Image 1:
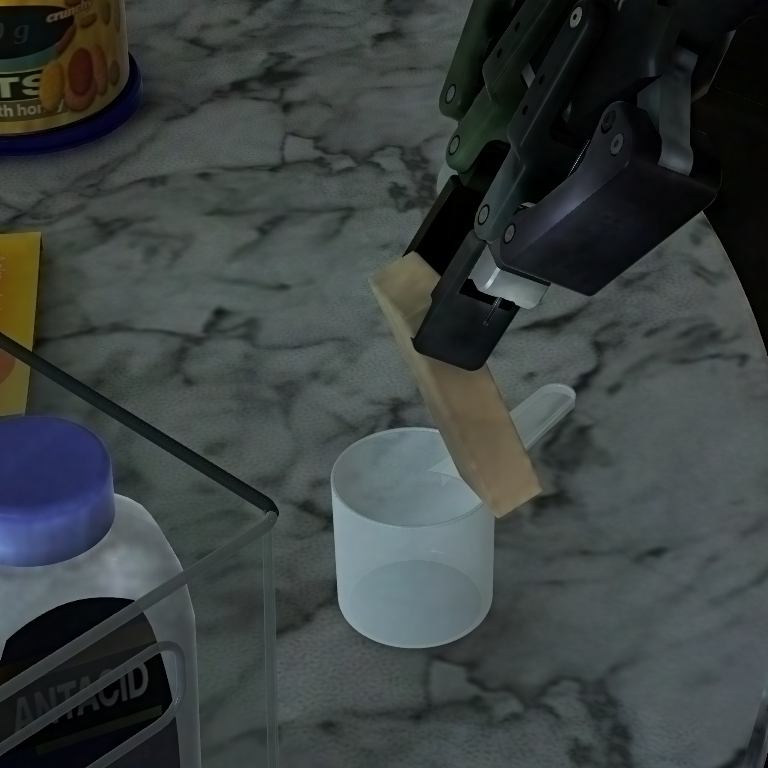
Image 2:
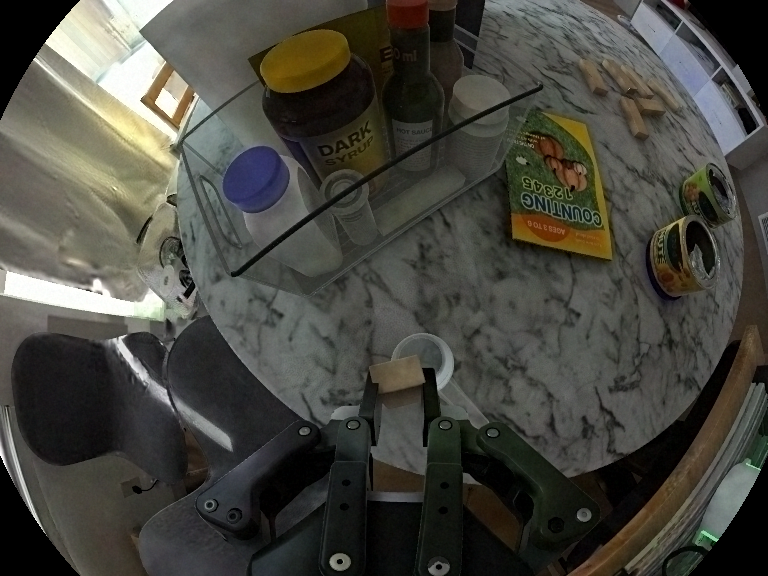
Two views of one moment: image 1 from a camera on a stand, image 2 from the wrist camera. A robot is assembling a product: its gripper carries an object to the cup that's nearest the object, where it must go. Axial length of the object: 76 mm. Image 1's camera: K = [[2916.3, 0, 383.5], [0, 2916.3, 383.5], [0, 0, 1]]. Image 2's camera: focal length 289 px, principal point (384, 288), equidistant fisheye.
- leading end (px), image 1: (501, 484)
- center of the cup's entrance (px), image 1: (413, 476)
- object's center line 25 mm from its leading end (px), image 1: (472, 420)
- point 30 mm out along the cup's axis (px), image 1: (411, 390)
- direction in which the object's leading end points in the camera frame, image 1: [0.35, 0.72, 0.60]
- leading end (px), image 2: (402, 395)
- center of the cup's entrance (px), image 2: (422, 364)
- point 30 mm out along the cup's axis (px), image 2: (424, 369)
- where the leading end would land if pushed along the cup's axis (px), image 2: (402, 394)
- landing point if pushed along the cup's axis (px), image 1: (501, 497)

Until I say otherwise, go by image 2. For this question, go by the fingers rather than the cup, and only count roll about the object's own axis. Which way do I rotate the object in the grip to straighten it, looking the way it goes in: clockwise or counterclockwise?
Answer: clockwise

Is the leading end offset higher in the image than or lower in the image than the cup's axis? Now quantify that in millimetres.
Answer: 22.5 mm lower

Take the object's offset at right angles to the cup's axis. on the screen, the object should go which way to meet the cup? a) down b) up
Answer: b

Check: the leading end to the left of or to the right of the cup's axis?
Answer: left

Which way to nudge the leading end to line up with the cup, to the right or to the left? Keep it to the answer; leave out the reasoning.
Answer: right

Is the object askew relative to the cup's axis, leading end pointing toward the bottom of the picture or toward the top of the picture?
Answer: down

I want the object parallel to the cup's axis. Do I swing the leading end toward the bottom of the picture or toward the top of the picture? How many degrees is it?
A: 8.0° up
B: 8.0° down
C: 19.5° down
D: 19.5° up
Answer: D

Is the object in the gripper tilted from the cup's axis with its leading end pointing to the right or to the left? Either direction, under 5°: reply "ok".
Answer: ok

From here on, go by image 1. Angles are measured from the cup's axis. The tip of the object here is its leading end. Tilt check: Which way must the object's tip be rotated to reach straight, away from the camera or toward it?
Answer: The tip must be rotated 4.1° toward the camera.

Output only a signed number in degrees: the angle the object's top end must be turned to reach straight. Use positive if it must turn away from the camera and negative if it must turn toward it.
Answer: 4.1
